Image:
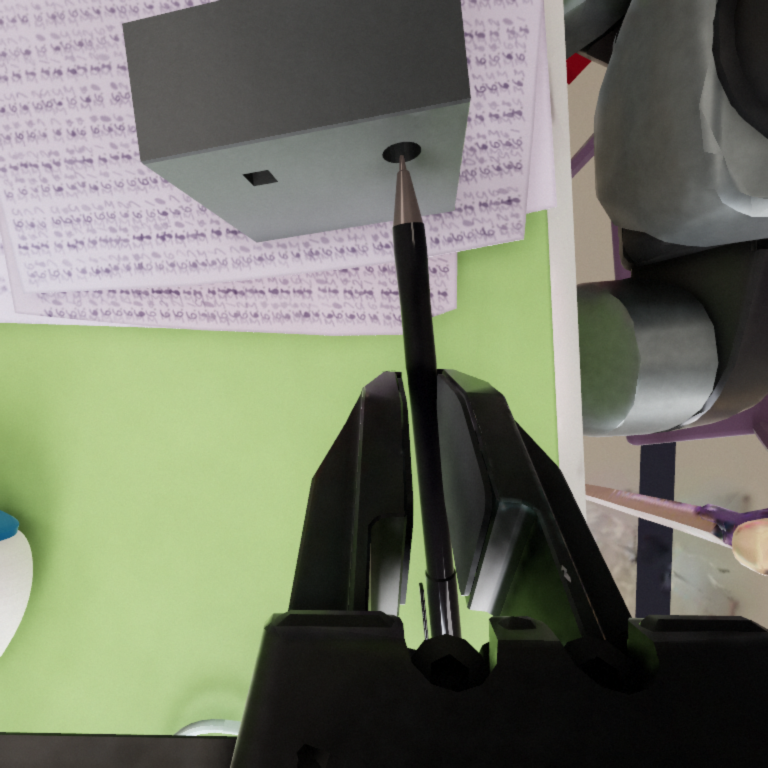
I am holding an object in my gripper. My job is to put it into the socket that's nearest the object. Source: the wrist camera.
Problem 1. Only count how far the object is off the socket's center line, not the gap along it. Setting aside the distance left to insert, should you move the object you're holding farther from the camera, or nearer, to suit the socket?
Farther

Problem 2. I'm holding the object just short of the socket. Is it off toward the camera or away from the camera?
It's off toward the camera.

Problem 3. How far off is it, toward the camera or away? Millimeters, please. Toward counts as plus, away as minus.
+2 mm

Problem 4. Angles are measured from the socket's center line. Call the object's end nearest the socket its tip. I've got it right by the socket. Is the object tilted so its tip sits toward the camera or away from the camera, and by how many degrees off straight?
Tip toward the camera, 8°

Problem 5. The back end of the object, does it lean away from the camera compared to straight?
Yes

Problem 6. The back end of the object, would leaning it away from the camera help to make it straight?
No
